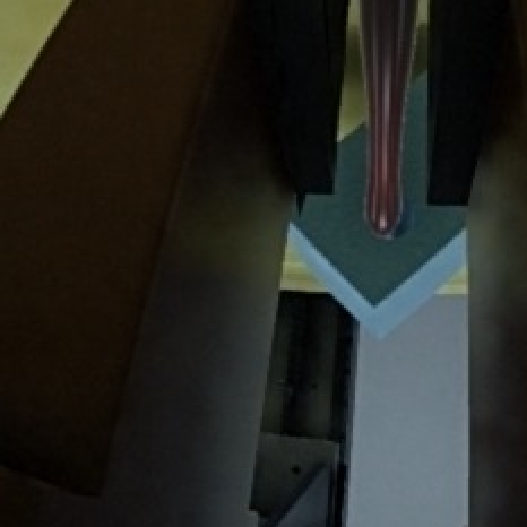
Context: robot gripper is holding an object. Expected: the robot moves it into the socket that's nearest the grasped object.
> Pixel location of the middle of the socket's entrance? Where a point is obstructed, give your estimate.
(388, 216)
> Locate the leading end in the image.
(382, 236)
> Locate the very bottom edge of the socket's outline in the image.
(388, 238)
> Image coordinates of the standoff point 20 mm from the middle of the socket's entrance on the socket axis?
(388, 184)
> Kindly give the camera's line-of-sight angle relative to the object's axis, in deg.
34 degrees
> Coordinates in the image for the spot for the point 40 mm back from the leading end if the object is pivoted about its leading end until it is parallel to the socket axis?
(378, 152)
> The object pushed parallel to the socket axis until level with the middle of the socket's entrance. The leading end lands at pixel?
(383, 258)
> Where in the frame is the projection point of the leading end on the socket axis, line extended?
(388, 188)
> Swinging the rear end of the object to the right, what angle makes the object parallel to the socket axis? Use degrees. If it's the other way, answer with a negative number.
-1
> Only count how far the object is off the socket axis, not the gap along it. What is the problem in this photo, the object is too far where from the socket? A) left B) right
A
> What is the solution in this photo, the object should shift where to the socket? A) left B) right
B
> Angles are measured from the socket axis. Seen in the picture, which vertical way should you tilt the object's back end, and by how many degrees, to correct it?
Down, 19°
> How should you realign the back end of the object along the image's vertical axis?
Tilt it down
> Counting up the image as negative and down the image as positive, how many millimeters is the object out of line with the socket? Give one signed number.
+9.0 mm
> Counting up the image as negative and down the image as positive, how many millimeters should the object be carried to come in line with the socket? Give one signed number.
-9.0 mm
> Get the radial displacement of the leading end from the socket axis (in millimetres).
9.0 mm
